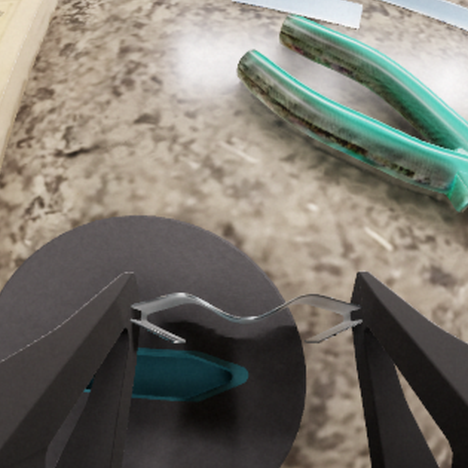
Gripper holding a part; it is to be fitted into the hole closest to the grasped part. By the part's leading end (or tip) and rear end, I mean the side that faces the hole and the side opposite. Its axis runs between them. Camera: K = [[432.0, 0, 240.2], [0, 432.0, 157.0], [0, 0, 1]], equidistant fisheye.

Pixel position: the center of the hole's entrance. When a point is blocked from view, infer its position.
[129, 372]

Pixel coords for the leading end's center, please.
[245, 322]

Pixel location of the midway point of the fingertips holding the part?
[246, 291]

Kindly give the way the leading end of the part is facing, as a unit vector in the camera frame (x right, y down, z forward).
[0.00, 0.41, 0.91]

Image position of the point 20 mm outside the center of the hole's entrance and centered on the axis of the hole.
[113, 366]

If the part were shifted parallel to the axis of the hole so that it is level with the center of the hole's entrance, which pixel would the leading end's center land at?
[244, 325]

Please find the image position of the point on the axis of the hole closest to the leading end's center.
[126, 371]

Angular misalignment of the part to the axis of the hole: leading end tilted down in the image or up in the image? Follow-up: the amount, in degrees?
Up, 8 degrees

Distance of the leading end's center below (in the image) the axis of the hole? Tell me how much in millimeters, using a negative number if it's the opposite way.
-16
